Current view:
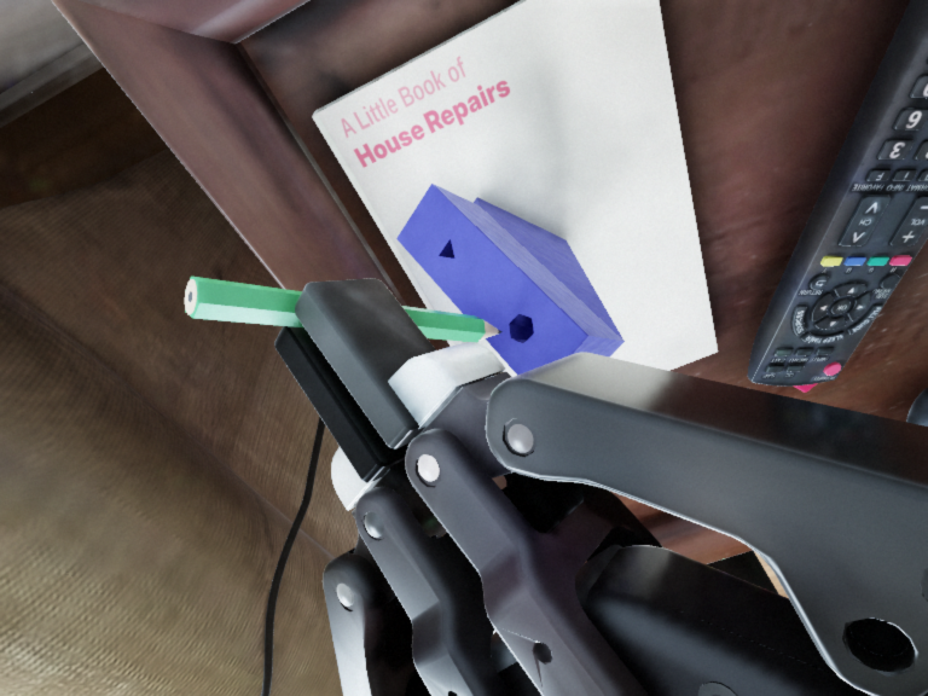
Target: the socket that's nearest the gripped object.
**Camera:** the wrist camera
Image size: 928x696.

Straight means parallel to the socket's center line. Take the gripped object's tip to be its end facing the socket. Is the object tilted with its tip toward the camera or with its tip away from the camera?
It's tilted 8° with its tip toward the camera.

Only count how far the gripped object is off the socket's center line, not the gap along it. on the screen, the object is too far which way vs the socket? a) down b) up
a

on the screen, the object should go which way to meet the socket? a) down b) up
b

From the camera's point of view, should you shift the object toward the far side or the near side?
The near side

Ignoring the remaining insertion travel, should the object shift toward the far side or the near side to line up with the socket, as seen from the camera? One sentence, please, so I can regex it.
It should shift toward the near side.
